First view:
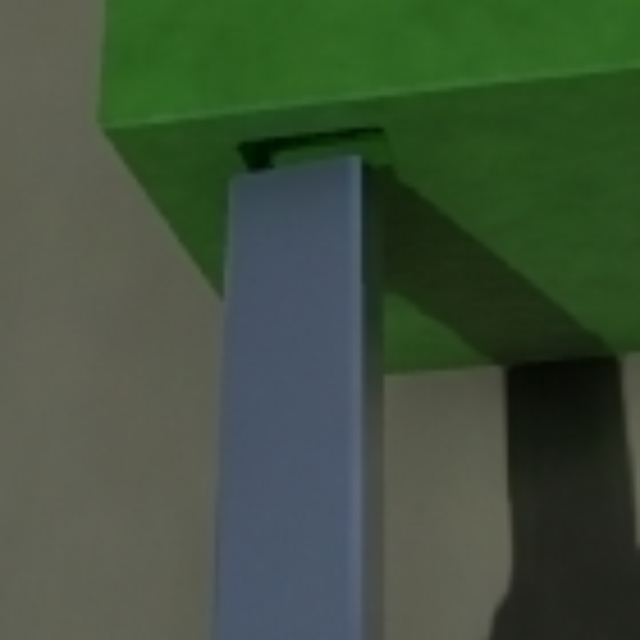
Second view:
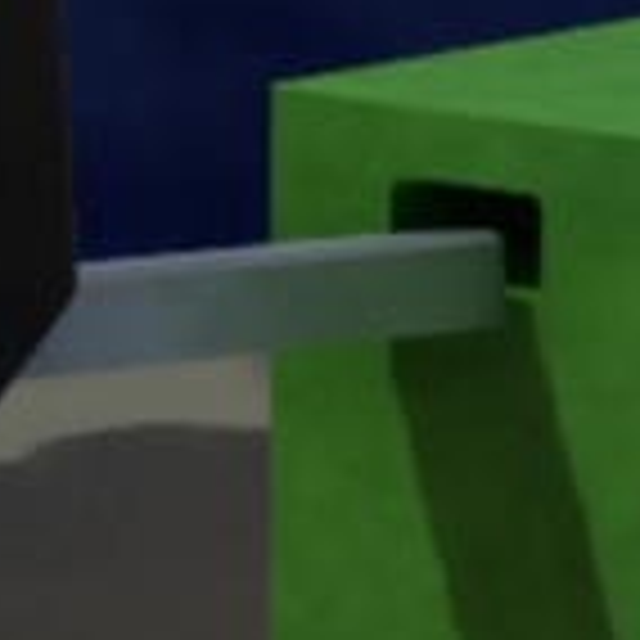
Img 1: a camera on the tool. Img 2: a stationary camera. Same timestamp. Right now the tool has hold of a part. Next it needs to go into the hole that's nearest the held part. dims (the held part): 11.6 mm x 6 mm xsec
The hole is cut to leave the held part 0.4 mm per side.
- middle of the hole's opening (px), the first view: (316, 153)
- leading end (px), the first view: (304, 182)
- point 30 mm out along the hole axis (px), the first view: (319, 509)
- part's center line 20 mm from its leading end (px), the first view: (300, 405)
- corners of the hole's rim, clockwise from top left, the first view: (233, 142), (383, 125), (397, 163), (253, 179)
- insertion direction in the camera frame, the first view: [0.00, -0.91, 0.42]
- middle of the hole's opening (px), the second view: (465, 238)
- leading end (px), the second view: (433, 280)
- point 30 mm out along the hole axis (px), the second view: (153, 300)
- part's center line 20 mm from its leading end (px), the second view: (226, 302)
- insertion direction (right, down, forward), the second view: [0.64, -0.14, 0.76]
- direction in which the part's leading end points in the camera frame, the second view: [0.64, -0.08, 0.76]
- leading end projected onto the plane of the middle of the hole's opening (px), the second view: (445, 277)
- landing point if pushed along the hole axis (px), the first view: (304, 170)
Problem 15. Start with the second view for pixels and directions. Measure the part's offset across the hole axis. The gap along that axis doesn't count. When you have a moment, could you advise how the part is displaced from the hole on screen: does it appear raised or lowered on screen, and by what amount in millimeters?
Lowered, 2.2 mm
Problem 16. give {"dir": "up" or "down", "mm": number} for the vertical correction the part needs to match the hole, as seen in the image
{"dir": "up", "mm": 2.2}
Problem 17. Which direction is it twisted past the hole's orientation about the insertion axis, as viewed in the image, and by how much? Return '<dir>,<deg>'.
counterclockwise,8.1
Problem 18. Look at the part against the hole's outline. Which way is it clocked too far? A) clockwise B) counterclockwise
B
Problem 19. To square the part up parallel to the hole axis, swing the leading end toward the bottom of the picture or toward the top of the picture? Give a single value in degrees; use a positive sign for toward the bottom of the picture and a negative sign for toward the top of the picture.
-3.5
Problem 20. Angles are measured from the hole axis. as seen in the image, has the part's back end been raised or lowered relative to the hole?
it's been raised.
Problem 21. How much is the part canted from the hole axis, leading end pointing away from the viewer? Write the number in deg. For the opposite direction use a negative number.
0.7
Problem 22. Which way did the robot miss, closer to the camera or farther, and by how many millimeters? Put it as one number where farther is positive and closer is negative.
+2.3 mm
